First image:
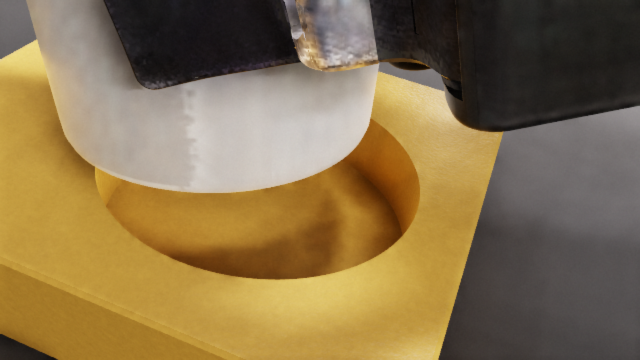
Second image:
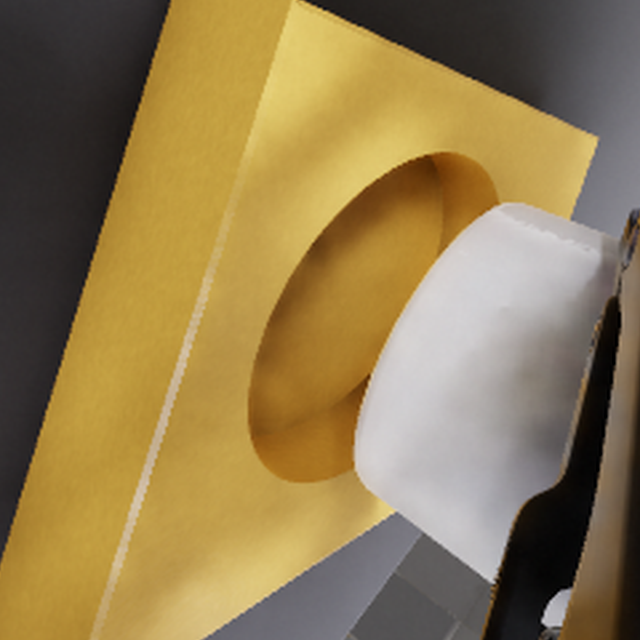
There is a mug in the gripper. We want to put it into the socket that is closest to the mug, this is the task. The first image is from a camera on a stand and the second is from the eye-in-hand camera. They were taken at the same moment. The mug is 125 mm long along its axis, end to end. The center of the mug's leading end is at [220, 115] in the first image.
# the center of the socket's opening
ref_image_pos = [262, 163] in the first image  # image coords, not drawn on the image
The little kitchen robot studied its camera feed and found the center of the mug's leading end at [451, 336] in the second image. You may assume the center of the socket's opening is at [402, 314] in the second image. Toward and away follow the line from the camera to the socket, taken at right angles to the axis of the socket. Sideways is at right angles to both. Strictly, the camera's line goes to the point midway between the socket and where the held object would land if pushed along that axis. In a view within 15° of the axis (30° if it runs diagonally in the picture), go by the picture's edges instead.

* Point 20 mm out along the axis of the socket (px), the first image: [269, 90]
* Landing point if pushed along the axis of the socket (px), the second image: [431, 324]
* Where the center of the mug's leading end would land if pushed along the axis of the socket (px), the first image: [219, 136]
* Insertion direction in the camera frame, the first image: [-0.13, 0.77, 0.62]
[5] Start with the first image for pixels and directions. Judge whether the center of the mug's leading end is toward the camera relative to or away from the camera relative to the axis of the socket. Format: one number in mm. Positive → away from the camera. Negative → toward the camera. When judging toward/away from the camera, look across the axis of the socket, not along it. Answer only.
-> 10
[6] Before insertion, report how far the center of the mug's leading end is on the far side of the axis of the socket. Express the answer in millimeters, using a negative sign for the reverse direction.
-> 10
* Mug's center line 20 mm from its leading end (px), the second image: [527, 376]
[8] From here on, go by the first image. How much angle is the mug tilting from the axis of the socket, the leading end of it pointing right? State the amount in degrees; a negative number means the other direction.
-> 5
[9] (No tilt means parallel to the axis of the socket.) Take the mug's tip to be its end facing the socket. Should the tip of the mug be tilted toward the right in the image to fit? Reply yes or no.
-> no
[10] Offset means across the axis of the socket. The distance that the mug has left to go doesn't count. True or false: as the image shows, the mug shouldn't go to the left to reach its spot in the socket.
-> True
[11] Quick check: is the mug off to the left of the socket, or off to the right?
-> It's off to the left.
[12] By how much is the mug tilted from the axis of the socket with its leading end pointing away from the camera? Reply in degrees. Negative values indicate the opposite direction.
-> -5
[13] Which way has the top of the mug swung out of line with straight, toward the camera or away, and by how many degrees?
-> Away from the camera, 5°
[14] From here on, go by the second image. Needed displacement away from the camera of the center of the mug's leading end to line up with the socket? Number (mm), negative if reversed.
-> -14
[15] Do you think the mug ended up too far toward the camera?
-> No
